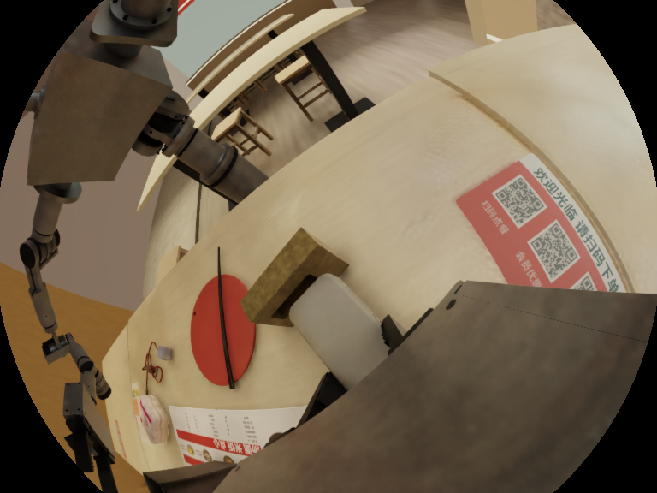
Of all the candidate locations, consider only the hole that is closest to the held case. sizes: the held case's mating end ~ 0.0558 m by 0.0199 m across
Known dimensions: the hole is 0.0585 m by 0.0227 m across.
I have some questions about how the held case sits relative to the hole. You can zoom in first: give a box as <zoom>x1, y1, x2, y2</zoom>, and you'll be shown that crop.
<zoom>210, 190, 420, 400</zoom>
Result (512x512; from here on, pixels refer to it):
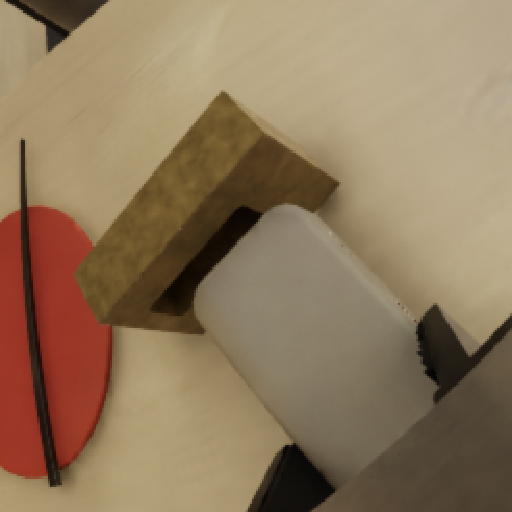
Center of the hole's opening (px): [209, 265]
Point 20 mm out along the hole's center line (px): [236, 301]
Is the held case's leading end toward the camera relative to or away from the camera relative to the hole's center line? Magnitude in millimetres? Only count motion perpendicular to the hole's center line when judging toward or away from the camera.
Toward, 13.0 mm
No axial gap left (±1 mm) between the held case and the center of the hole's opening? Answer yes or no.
No
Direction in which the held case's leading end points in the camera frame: [-0.62, -0.61, 0.50]
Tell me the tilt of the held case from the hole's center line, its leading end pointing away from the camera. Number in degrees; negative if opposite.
-5
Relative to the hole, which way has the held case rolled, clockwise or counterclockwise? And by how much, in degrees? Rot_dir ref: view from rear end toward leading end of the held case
Clockwise, 2°
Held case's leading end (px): [243, 250]
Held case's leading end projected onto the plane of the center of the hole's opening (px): [226, 229]
